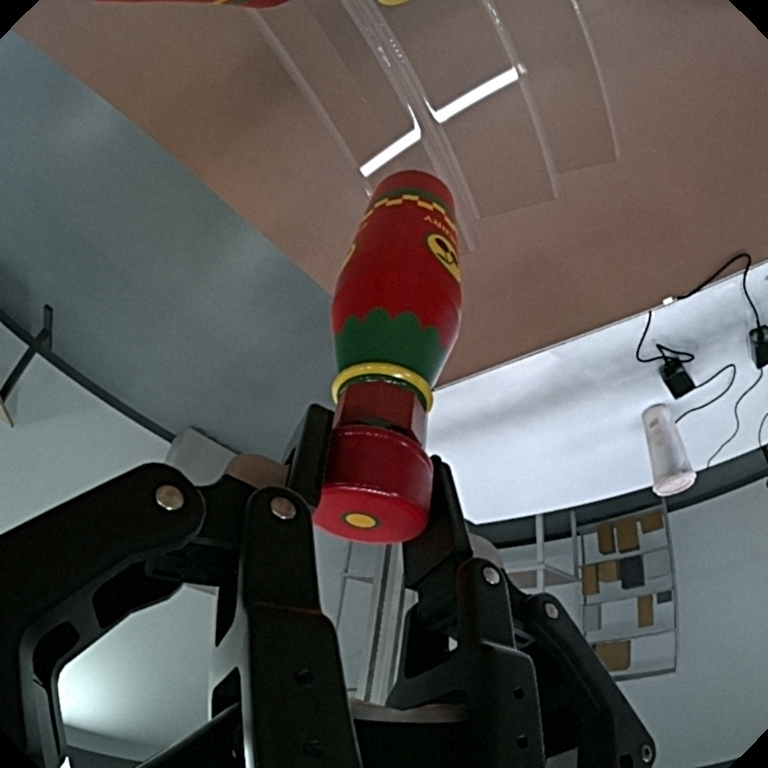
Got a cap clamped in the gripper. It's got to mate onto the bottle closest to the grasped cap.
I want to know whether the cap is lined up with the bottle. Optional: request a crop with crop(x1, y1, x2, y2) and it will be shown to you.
crop(260, 330, 510, 580)
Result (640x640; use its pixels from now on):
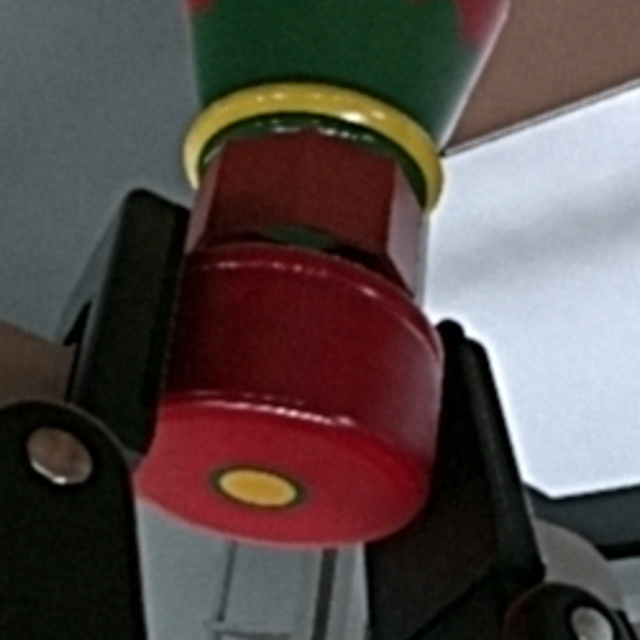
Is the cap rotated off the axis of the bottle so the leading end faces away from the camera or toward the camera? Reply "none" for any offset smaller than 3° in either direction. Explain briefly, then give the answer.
If it were straight, the cap would be seen about 65° from end-on
It's seen about 56° from end-on
Its back end leans 65 - 56 = 9° toward the camera, so its leading end points away from the camera
Final answer: away
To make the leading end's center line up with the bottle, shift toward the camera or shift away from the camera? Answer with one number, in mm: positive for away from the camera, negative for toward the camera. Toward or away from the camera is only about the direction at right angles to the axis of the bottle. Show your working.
Leading end at (285, 341), bottle at (295, 284)
Gap along the axis ≈ 11.2 mm
Pushed straight on, it lands at (298, 258)
Its miss has a component of 26.9 px toward the camera
Scale that way ≈ 3.92 px/mm
Offset = 26.9 / 3.92 = 6.9 mm
Final answer: 6.9
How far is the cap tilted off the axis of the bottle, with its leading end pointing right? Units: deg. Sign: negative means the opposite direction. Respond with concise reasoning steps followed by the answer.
Leading end at (285, 341)
10 mm back along its center line: (271, 416)
If it were straight, that would be at (272, 422)
The difference has a component of 2.1 px left
At about 9.21 px/mm, that's 2.1 / 9.21 = 0.2 mm
Its back end leans asin(0.2 / 10) = 1° that way, so its leading end points right
Final answer: 1
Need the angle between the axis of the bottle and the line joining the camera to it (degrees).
62°
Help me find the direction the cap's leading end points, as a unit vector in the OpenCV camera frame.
[0.13, -0.67, 0.73]
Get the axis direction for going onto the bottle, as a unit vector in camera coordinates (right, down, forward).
[0.13, -0.78, 0.61]
